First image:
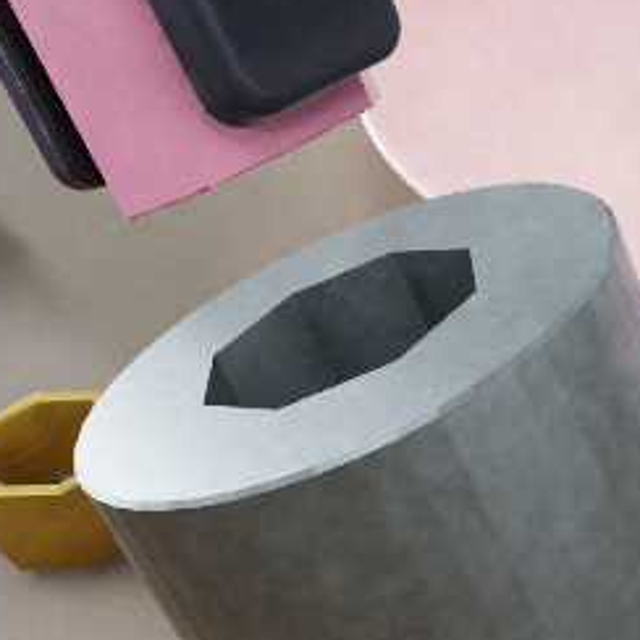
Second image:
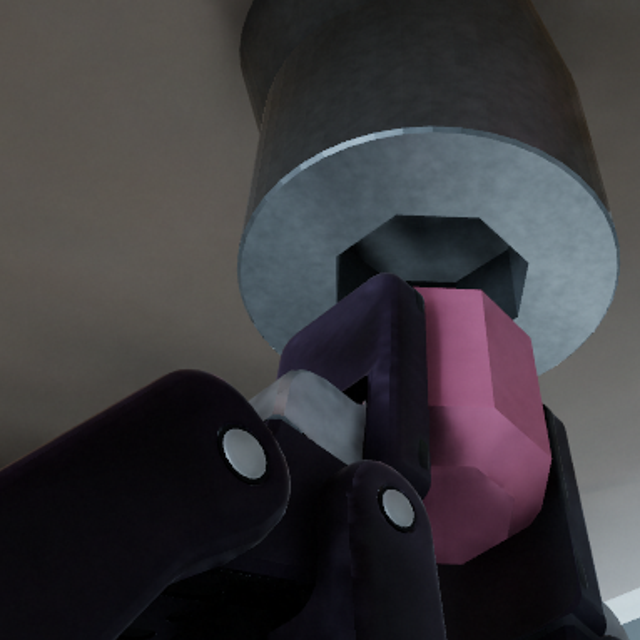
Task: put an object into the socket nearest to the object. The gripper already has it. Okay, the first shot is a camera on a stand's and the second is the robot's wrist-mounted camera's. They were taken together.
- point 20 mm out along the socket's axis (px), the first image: (255, 159)
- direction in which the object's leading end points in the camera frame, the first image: [0.40, 0.86, 0.32]
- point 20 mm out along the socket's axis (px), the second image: (434, 379)
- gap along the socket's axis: 19 mm
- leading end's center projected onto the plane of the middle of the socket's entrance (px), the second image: (430, 274)
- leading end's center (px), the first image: (257, 157)
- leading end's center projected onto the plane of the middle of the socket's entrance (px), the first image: (337, 314)
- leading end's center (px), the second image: (434, 362)
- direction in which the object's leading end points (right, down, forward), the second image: [-0.04, -0.58, 0.81]
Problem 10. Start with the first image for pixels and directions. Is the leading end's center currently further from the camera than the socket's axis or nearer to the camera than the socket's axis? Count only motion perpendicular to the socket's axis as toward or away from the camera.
further
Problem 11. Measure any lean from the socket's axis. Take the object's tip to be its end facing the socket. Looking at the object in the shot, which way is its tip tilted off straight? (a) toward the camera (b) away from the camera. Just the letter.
a
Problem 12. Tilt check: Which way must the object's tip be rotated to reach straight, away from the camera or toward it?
The tip must be rotated 10° away from the camera.
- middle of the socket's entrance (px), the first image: (339, 324)
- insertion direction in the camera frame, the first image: [0.36, 0.80, 0.48]
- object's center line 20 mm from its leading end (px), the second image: (437, 458)
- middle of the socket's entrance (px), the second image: (430, 288)
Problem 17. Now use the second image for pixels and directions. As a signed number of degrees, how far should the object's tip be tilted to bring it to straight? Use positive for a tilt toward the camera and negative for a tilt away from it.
+10°
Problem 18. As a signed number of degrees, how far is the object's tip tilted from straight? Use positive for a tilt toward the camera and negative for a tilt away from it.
-10°
